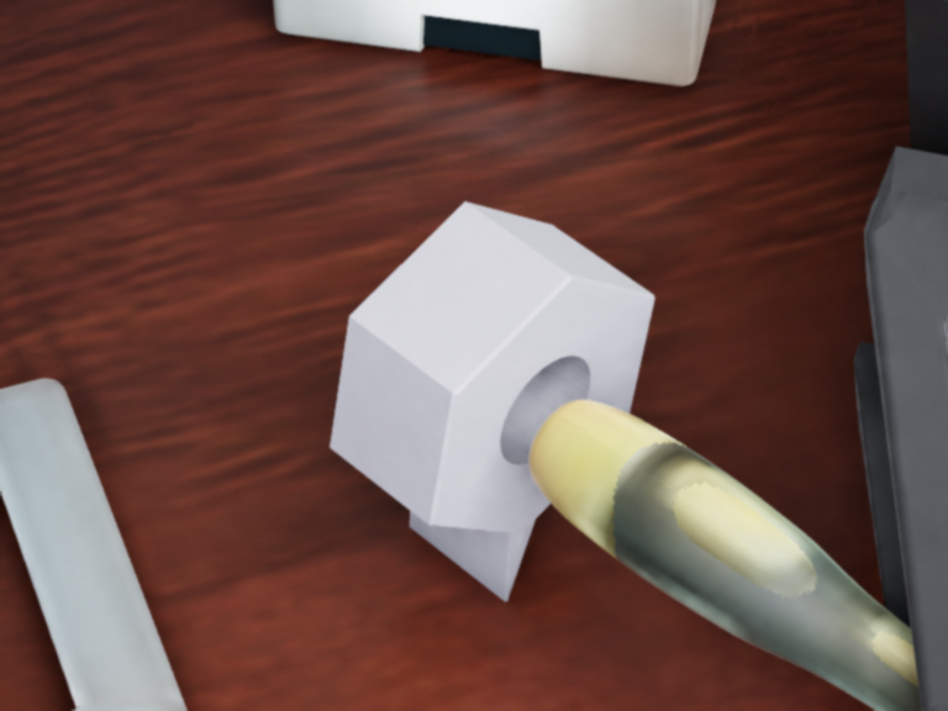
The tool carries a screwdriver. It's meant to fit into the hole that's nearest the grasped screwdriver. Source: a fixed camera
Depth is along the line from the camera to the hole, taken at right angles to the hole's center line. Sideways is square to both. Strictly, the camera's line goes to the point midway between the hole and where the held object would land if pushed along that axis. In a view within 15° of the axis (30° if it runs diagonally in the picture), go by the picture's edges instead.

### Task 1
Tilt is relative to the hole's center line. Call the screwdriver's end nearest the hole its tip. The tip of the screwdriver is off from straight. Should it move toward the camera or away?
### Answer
away
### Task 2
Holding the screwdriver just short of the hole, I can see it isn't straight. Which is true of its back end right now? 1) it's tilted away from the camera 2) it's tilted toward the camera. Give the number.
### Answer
1
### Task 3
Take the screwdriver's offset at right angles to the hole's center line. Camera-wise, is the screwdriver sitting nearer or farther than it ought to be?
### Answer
nearer
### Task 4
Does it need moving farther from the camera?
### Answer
Yes.
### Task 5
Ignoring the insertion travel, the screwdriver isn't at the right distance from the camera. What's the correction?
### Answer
Move it farther from the camera.
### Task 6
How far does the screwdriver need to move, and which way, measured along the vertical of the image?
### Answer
2.4 mm toward the top
